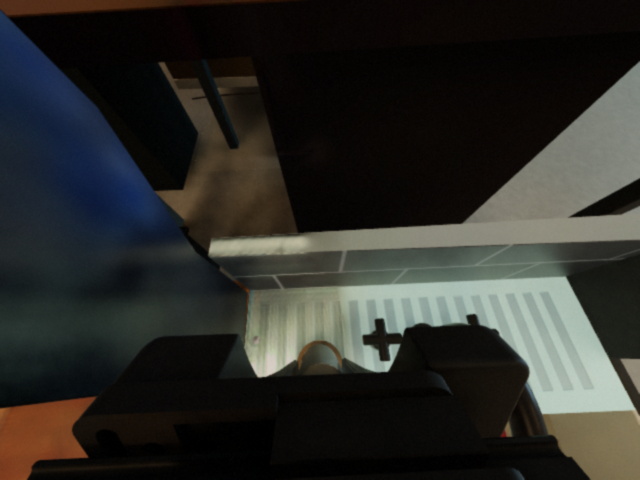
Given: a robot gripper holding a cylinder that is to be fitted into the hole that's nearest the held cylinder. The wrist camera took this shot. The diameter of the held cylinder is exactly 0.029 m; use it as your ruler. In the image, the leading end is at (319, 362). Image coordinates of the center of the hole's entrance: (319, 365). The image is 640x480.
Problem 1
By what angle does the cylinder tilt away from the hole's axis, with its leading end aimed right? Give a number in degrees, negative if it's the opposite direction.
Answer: -1
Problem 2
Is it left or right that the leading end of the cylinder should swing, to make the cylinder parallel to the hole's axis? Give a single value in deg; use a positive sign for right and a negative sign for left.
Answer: 1
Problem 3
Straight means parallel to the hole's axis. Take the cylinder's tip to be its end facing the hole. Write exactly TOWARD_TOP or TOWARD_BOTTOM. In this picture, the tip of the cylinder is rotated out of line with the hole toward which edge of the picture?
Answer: TOWARD_TOP
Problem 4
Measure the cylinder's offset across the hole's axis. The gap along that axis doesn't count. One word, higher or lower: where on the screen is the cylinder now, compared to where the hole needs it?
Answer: higher
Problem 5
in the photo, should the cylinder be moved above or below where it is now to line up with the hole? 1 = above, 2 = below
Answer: 2
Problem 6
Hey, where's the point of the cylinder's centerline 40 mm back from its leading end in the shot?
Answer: (320, 373)
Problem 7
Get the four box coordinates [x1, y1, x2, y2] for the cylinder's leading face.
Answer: [302, 344, 336, 382]
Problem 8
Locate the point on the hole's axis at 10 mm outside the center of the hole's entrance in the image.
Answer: (319, 366)
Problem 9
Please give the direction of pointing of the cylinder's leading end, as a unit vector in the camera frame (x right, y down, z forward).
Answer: [-0.01, 0.32, 0.95]
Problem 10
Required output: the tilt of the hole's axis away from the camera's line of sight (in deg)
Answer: 3°
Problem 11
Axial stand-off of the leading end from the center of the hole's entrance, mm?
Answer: Unclear from nearly end-on: roughly 2 to 26 mm. A look from the side would settle it.
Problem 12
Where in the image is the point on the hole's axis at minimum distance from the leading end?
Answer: (319, 366)
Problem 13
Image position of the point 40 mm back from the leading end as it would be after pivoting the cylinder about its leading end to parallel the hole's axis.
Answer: (318, 365)
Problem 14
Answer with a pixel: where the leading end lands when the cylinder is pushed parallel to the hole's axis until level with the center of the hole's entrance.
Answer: (319, 362)
